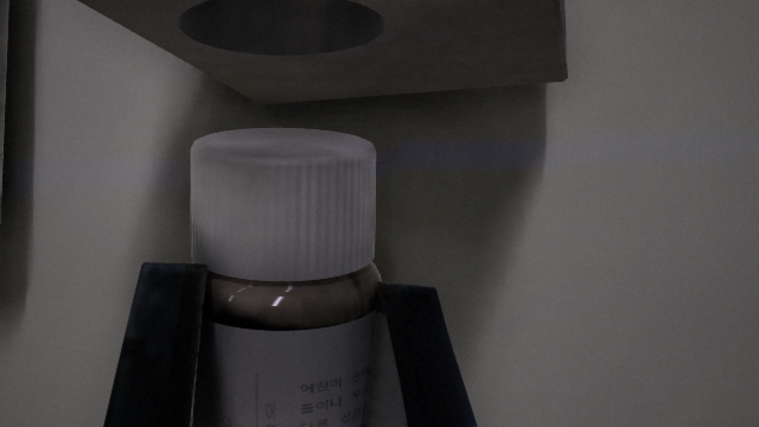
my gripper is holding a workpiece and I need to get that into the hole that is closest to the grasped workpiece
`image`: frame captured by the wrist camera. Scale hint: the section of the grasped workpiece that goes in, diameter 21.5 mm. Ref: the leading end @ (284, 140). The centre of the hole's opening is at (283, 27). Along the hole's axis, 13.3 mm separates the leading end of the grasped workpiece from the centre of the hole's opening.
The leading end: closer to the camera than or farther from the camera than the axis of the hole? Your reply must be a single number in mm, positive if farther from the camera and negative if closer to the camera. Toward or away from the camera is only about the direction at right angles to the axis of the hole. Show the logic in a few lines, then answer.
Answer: Leading end at (284, 140), hole at (283, 27)
Gap along the axis ≈ 13.3 mm
Pushed straight in, it lands at (283, 27)
Its miss has a component of 0.2 px farther from the camera
Scale that way ≈ 2.61 px/mm
Offset = 0.2 / 2.61 = 0.1 mm
=> 0.1
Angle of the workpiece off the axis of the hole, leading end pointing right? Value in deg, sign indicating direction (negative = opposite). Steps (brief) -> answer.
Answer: Leading end at (284, 140)
30 mm back along its center line: (283, 381)
If it were straight, that would be at (287, 406)
The difference has a component of 4.3 px left
At about 8.57 px/mm, that's 4.3 / 8.57 = 0.5 mm
Its back end leans asin(0.5 / 30) = 1° that way, so its leading end points right
=> 1
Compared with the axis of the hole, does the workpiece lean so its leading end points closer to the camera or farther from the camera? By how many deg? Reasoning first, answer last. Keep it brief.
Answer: If it were straight, the workpiece would be seen about 80° from end-on
It's seen about 100° from end-on
Its back end leans 100 - 80 = 20° farther from the camera, so its leading end points closer to the camera
=> 20° closer
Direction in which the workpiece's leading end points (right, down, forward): [0.03, -0.97, -0.25]
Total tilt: 20°
